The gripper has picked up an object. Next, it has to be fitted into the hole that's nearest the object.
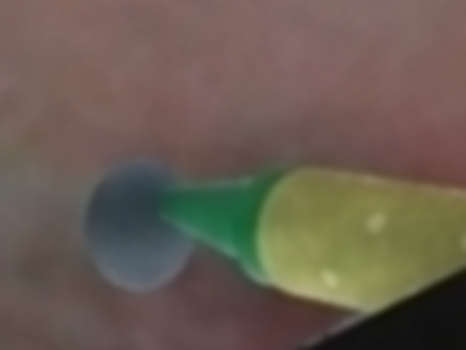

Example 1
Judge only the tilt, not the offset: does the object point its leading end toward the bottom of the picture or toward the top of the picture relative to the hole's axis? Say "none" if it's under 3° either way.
Up
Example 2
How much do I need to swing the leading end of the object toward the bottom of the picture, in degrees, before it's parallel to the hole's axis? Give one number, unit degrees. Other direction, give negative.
5.1
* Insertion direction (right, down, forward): [-0.58, 0.00, 0.82]
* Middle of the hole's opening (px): (142, 225)
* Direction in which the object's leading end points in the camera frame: [-0.67, -0.10, 0.74]
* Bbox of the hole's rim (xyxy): [84, 159, 197, 290]
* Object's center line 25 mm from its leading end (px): (435, 256)
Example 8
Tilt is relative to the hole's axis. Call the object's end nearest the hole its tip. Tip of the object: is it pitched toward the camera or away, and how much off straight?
Toward, 7.3°
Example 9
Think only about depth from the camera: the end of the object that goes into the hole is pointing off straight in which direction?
Toward the camera
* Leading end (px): (166, 203)
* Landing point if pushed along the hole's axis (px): (144, 202)
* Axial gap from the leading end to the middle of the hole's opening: 3 mm
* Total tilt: 8.9°
